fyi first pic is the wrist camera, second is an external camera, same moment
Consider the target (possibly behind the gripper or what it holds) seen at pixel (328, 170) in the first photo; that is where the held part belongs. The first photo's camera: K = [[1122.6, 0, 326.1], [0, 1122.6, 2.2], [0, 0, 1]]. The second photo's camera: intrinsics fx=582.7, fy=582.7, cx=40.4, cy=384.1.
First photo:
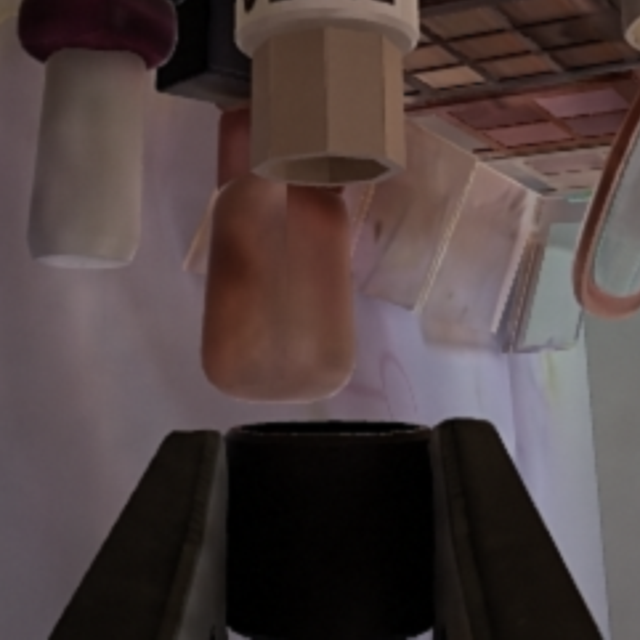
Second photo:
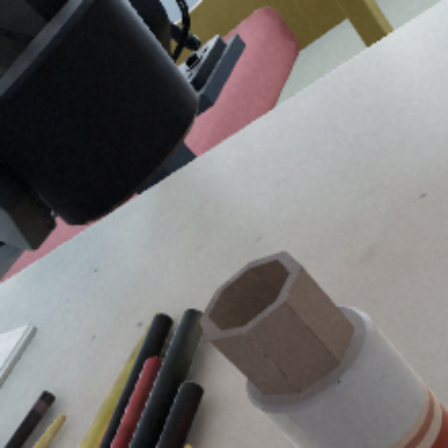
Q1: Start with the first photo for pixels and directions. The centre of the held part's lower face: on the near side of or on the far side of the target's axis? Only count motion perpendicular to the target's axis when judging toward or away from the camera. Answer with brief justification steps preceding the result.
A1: The first photo: leading end at (329, 427), target at (328, 170)
The second photo: leading end at (130, 163), target at (246, 295)
Let g be the gap along the axis, d the offset away from the first photo's camera, and s the offset to the right in the first photo
s ≈ 0.0 mm
In the first photo it looks 23.4 mm out along the axis: 0.98 g + 0.22 d = 23.4
In the second photo it looks 20.1 mm out along the axis: 0.88 g - 0.45 d + 0.16 s = 20.1
Solving: g = 23.6 mm, d = 1.4 mm
So: Far side
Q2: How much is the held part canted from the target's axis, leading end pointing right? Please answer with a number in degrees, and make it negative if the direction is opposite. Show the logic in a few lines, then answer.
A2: Leading end at (329, 427)
10 mm back along its center line: (330, 545)
If it were straight, that would be at (330, 547)
The difference has a component of 0.1 px right
At about 11.17 px/mm, that's 0.1 / 11.17 = 0.0 mm
Its back end leans asin(0.0 / 10) = 0° that way
So: 0
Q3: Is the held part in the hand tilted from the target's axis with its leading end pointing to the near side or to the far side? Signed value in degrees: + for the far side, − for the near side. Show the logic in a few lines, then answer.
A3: If it were straight, the held part would be seen about 89° from end-on
It's seen about 94° from end-on
Its back end leans 94 - 89 = 5° to the far side, so its leading end points to the near side
So: -5
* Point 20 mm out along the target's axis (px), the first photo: (329, 384)
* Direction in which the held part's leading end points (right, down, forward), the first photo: [-0.01, -0.96, 0.29]
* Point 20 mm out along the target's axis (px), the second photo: (145, 187)
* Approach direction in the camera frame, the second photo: [0.73, 0.59, 0.35]
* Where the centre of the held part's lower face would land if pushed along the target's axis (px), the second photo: (253, 296)
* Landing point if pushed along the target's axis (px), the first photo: (328, 174)
